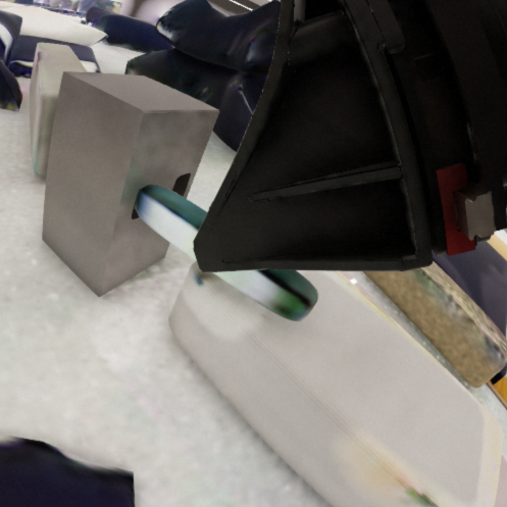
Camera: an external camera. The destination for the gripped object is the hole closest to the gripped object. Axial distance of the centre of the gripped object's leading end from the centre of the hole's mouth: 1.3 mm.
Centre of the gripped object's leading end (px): [140, 194]
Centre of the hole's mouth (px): [144, 201]
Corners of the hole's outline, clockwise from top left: [138, 188], [158, 182], [149, 213], [129, 221]
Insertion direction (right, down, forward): [-0.79, -0.53, 0.32]
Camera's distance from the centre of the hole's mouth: 14.6 cm
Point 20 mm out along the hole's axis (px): [176, 225]
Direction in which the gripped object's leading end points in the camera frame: [-0.80, -0.53, 0.29]
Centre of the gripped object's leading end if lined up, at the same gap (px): [146, 203]
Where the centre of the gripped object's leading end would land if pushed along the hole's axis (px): [138, 193]
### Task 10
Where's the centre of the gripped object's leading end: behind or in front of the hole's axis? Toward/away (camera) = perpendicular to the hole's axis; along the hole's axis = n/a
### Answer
In front
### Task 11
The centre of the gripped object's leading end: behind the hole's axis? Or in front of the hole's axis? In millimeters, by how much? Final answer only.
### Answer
8.2 mm in front
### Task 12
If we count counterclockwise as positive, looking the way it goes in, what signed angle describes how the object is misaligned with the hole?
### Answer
5°
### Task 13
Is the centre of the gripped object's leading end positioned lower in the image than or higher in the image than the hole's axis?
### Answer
Higher
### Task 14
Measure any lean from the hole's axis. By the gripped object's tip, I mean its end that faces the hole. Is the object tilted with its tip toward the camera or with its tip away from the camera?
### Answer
It's tilted 2° with its tip toward the camera.
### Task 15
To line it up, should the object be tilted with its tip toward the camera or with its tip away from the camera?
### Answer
Tilt it 2° with its tip away from the camera.
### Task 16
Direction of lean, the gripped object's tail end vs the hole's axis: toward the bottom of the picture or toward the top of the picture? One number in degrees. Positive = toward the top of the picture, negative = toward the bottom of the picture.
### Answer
+1
